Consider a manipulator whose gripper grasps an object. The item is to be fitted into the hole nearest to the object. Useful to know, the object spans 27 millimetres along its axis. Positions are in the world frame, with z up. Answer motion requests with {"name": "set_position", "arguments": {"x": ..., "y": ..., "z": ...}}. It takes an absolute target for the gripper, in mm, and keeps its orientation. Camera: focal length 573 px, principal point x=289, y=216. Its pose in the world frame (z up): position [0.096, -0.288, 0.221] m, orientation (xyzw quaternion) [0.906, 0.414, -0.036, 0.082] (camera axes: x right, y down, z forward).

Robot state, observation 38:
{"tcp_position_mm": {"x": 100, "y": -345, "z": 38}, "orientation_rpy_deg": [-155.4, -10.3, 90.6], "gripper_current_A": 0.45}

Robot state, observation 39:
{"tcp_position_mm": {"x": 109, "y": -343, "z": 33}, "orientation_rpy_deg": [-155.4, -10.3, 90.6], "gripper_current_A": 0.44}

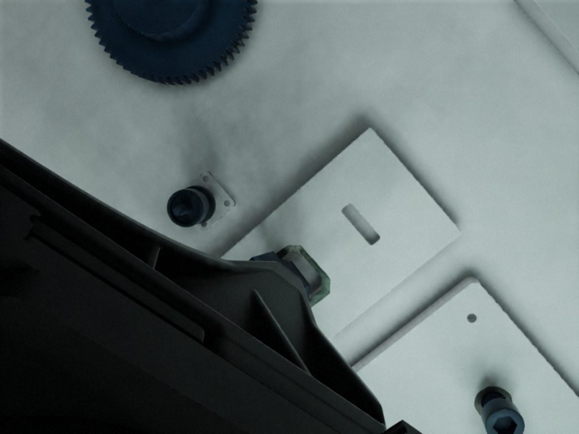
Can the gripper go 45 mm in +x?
{"name": "set_position", "arguments": {"x": 154, "y": -343, "z": 33}}
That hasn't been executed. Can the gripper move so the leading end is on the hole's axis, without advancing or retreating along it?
{"name": "set_position", "arguments": {"x": 110, "y": -340, "z": 33}}
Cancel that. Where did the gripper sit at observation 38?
{"x": 100, "y": -345, "z": 38}
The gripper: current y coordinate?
-343 mm
